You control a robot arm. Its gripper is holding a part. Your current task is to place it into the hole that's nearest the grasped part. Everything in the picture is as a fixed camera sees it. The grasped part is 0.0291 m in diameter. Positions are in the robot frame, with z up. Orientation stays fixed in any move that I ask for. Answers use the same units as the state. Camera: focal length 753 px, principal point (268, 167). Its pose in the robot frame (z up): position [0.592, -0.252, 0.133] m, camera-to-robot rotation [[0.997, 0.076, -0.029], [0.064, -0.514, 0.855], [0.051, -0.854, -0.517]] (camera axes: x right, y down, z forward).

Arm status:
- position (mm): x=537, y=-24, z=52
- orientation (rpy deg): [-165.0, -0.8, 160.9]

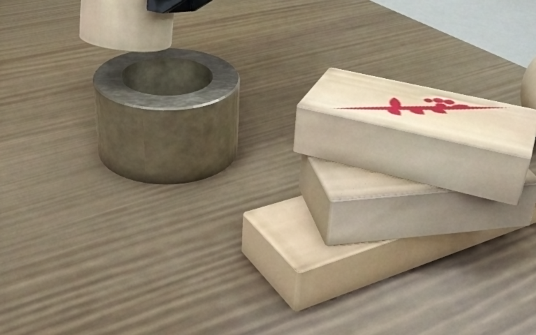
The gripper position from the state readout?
x=537, y=-24, z=52

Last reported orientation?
[-165.0, -0.8, 160.9]

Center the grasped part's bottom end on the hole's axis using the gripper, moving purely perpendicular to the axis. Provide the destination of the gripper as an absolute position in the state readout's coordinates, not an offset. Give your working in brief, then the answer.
Now at x=537, y=-24, z=52
Move by x=13, y=3, z=0
x: 537 + 13 = 550
y: -24 + 3 = -21
z: 52 + 0 = 52
Final answer: x=550, y=-21, z=52

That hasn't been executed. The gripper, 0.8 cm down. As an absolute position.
x=537, y=-24, z=44
